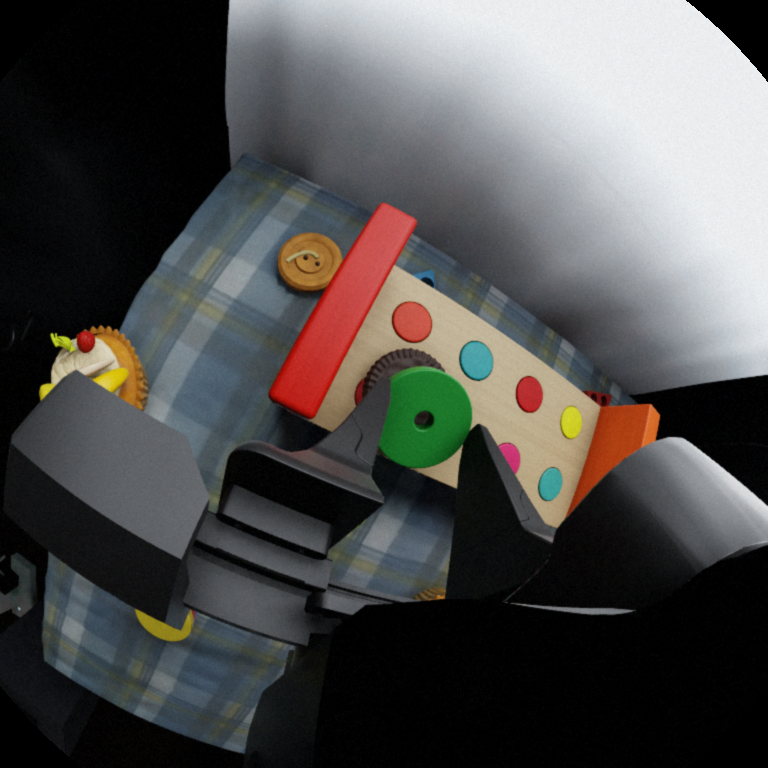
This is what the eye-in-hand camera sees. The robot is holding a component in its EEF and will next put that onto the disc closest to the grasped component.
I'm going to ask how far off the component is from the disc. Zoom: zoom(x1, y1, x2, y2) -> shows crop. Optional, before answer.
zoom(280, 230, 530, 480)
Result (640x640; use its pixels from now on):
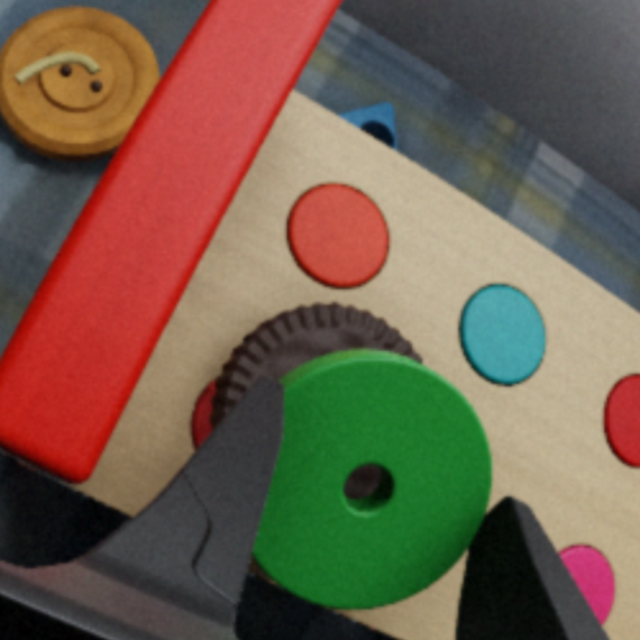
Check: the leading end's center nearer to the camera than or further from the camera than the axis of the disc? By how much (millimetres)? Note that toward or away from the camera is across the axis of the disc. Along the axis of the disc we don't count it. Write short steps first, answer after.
Leading end at (357, 475), disc at (336, 421)
Gap along the axis ≈ 16.0 mm
Pushed straight on, it lands at (324, 475)
Its miss has a component of 16.0 px nearer to the camera
Scale that way ≈ 5.04 px/mm
Offset = 16.0 / 5.04 = 3.2 mm
=> Nearer, 3.2 mm
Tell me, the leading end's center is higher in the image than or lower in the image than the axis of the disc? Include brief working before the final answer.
Leading end at (357, 475), disc at (336, 421)
Gap along the axis ≈ 16.0 mm
Pushed straight on, it lands at (324, 475)
Its miss has a component of 52.3 px toward the bottom of the picture
Scale that way ≈ 5.38 px/mm
Offset = 52.3 / 5.38 = 9.7 mm
=> Lower
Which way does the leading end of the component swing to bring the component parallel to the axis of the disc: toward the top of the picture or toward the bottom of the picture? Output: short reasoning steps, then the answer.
Leading end at (357, 475)
10 mm back along its center line: (372, 494)
If it were straight, that would be at (381, 475)
The difference has a component of 17.9 px toward the bottom of the picture
At about 6.36 px/mm, that's 17.9 / 6.36 = 2.8 mm
Its tail end leans asin(2.8 / 10) = 16° that way, so its leading end points toward the top of the picture
=> Down
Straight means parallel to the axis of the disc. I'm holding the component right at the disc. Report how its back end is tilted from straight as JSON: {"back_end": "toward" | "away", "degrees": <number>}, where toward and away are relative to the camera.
{"back_end": "toward", "degrees": 9}
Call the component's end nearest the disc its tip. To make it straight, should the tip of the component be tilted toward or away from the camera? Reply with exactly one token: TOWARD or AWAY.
TOWARD
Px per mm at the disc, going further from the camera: 5.0
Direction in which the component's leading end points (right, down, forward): [-0.14, -0.21, 0.97]
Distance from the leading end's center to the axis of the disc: 10.2 mm
